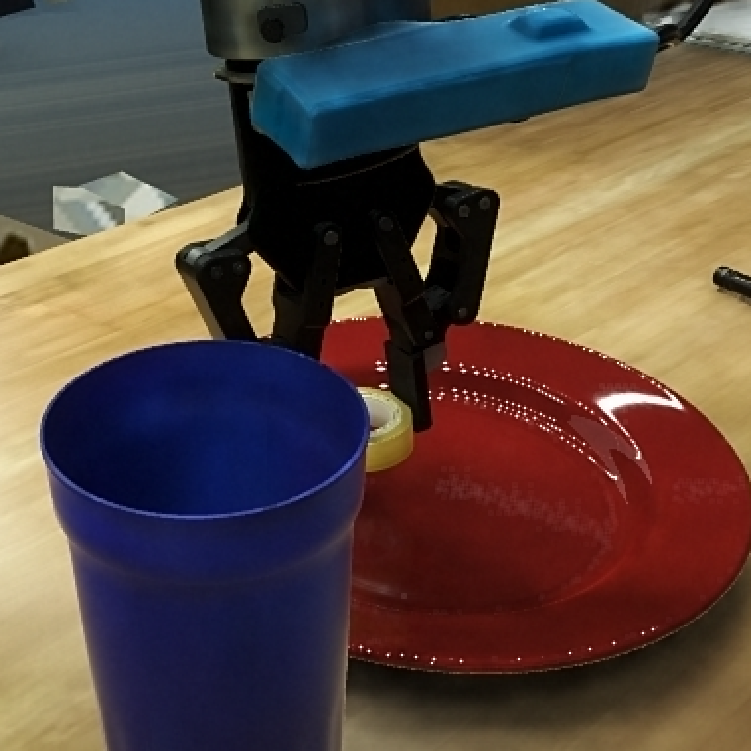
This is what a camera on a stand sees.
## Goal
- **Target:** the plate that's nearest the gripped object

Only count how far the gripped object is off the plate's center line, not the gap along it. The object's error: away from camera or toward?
Toward the camera.
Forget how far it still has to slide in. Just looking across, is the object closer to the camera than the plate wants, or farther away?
closer
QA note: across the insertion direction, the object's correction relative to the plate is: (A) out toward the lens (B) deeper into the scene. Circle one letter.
B
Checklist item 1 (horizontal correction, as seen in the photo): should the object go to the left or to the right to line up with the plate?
Right
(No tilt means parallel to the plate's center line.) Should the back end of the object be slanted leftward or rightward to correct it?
It should be slanted rightward.
